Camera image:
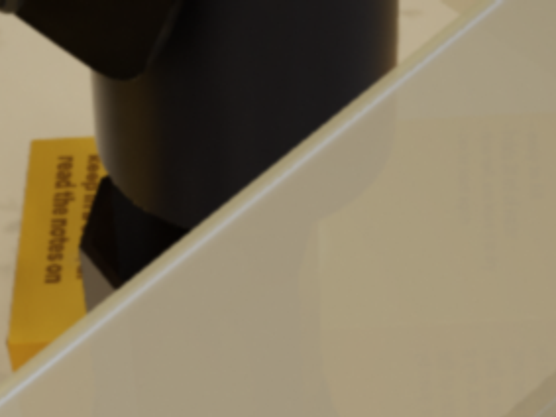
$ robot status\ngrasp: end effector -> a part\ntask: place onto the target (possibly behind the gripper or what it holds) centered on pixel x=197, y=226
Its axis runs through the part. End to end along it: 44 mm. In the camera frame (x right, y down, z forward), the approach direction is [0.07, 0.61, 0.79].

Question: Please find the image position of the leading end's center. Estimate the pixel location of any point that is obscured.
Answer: (244, 124)

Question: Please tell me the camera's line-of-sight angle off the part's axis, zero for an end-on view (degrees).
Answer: 44°

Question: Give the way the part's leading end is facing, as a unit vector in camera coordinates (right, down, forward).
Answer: [0.06, 0.62, 0.79]

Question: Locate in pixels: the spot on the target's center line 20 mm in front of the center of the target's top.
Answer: (189, 109)

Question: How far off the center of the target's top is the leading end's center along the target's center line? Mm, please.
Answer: 19.5 mm

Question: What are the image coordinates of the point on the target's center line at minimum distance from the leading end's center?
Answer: (189, 112)

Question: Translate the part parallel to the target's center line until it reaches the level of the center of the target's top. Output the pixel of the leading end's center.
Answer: (250, 238)

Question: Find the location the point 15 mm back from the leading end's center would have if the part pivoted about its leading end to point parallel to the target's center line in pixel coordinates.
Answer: (240, 30)

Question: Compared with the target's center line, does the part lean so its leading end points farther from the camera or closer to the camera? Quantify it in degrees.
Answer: Closer, 1°

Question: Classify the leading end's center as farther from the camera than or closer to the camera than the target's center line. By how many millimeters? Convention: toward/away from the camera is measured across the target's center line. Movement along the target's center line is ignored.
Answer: Closer, 2.5 mm

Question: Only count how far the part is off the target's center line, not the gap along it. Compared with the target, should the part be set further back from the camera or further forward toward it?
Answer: Further back
